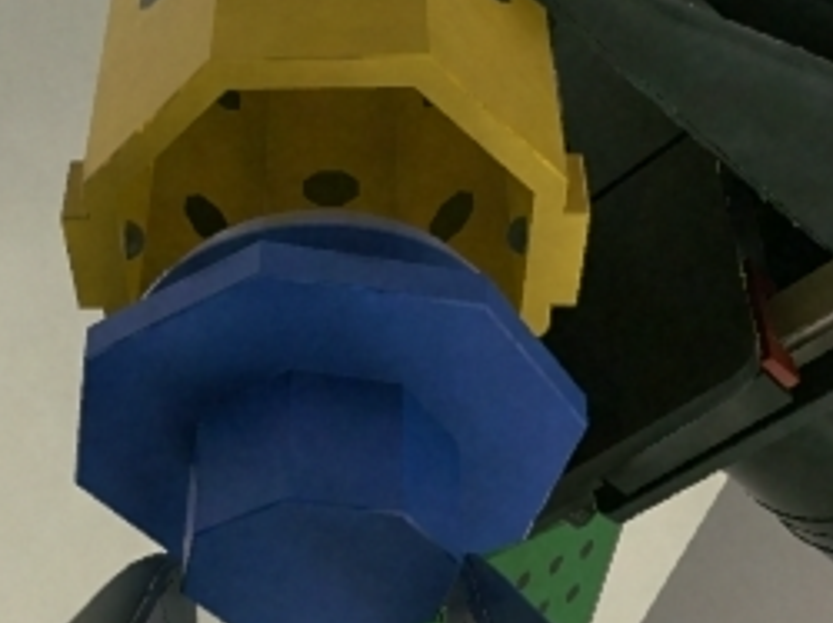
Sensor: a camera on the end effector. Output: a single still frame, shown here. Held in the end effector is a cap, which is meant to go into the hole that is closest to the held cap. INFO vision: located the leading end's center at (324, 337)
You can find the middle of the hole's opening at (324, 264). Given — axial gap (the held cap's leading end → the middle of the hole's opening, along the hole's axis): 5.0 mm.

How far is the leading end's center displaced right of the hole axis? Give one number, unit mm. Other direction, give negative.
0
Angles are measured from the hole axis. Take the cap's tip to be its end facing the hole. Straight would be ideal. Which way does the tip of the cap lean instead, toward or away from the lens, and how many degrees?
Toward the lens, 5°
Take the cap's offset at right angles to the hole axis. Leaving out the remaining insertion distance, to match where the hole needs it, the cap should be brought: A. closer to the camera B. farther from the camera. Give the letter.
A
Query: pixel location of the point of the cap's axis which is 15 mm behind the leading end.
(321, 457)
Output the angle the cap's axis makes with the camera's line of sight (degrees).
48
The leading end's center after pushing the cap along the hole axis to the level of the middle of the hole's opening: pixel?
(325, 302)
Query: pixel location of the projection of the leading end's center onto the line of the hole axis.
(323, 299)
